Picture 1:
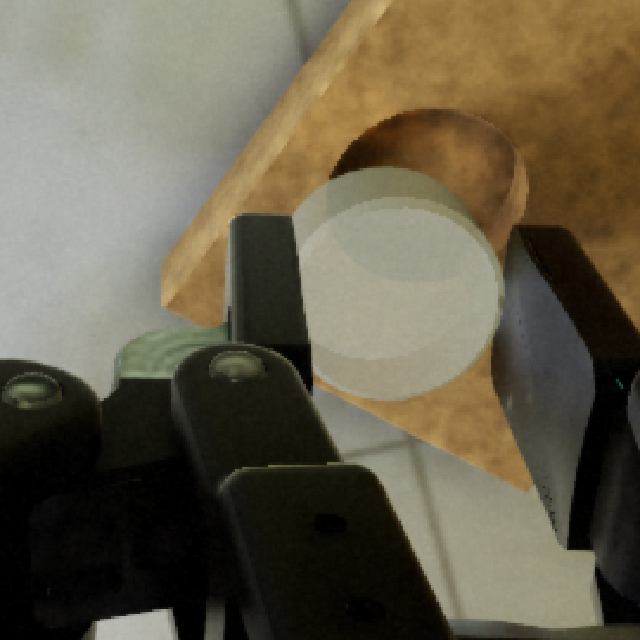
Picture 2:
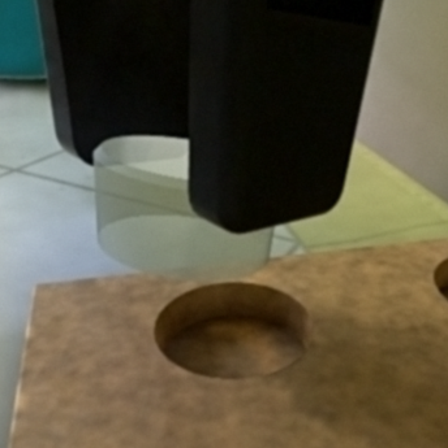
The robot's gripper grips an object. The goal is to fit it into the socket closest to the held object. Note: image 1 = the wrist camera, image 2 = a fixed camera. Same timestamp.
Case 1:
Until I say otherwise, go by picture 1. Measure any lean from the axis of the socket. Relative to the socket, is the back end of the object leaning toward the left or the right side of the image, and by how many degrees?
Toward the right side, 4.0 degrees
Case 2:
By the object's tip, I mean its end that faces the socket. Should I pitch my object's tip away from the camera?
No.
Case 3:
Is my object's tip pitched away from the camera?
Yes.
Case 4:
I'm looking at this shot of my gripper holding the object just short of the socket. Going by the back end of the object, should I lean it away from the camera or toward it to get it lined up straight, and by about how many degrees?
Away from the camera, 10.4°
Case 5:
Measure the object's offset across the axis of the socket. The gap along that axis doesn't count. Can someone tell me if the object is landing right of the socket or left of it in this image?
It's landing left of it.
